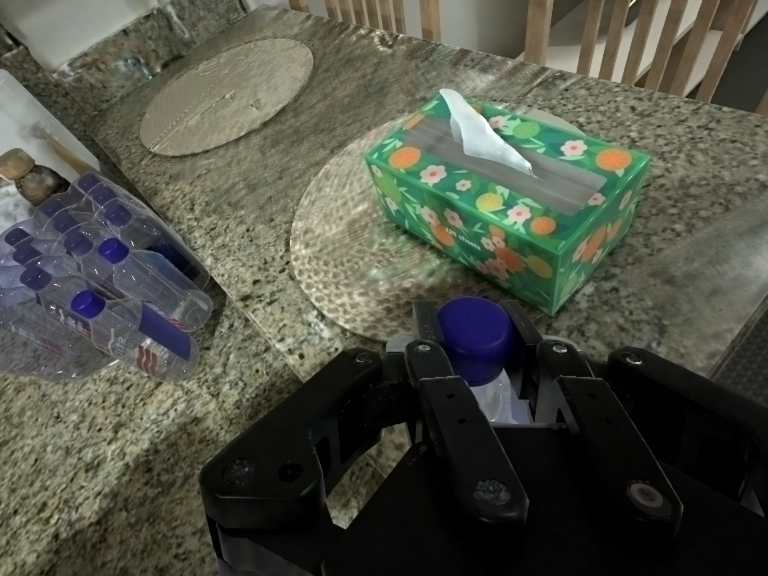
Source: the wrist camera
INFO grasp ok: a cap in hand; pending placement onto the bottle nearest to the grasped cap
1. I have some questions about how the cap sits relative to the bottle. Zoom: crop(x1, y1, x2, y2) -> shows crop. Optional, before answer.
crop(370, 280, 540, 450)
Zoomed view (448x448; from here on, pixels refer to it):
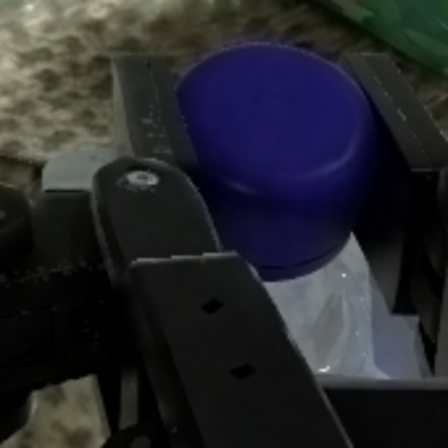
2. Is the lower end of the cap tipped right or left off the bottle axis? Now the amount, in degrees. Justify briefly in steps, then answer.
Lower end at (255, 197)
20 mm back along its center line: (274, 112)
If it were straight, that would be at (239, 134)
The difference has a component of 39.1 px right
At about 7.45 px/mm, that's 39.1 / 7.45 = 5.2 mm
Its top leans asin(5.2 / 20) = 15° that way, so its lower end points left
=> Left, 15°
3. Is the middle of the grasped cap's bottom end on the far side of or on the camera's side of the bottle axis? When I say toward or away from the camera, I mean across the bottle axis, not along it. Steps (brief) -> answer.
Lower end at (255, 197), bottle at (265, 284)
Gap along the axis ≈ 22.7 mm
Pushed straight on, it lands at (269, 254)
Its miss has a component of 28.0 px away from the camera
Scale that way ≈ 5.82 px/mm
Offset = 28.0 / 5.82 = 4.8 mm
=> Far side
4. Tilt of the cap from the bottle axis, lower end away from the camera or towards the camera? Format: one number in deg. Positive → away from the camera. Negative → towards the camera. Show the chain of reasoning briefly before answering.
Lower end at (255, 197)
20 mm back along its center line: (274, 112)
If it were straight, that would be at (239, 134)
The difference has a component of 16.9 px away from the camera
At about 6.5 px/mm, that's 16.9 / 6.5 = 2.6 mm
Its top leans asin(2.6 / 20) = 7° that way, so its lower end points towards the camera
=> -7
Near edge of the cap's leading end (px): (282, 282)
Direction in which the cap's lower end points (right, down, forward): [0.02, 0.70, 0.72]
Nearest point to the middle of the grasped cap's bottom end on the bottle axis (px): (250, 229)
